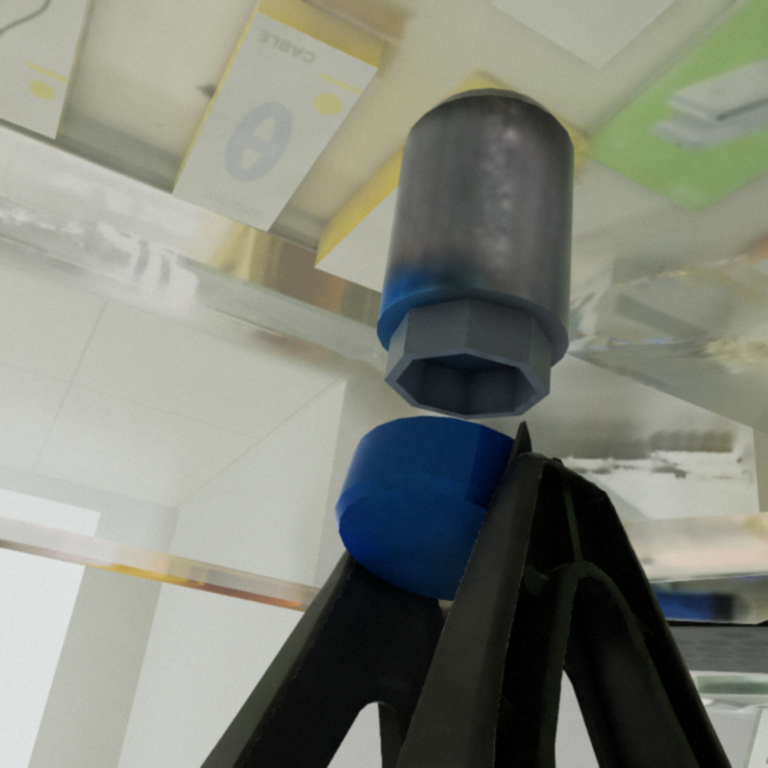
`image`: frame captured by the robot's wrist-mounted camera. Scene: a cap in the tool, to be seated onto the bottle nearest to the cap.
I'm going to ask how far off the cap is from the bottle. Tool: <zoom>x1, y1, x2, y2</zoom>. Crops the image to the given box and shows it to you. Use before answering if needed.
<zoom>340, 290, 640, 590</zoom>
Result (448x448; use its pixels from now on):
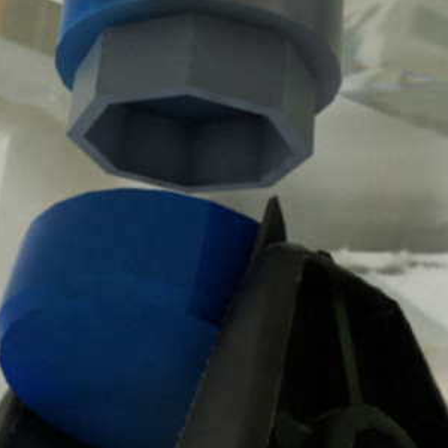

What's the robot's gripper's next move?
Swing the cap's tail end 6° right and 16° farther from the camera, pivoting on its leading end. Move the cap 4.9 mm closer to the camera. Then push it straight on.
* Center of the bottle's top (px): (187, 145)
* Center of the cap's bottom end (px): (166, 289)
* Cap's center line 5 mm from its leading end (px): (155, 338)
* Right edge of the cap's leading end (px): (321, 319)
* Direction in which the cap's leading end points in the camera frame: [0.24, -0.72, 0.64]
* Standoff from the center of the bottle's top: 11.2 mm
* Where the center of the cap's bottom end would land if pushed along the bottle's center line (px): (178, 168)
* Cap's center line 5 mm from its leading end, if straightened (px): (161, 346)
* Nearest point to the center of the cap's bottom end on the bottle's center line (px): (175, 270)
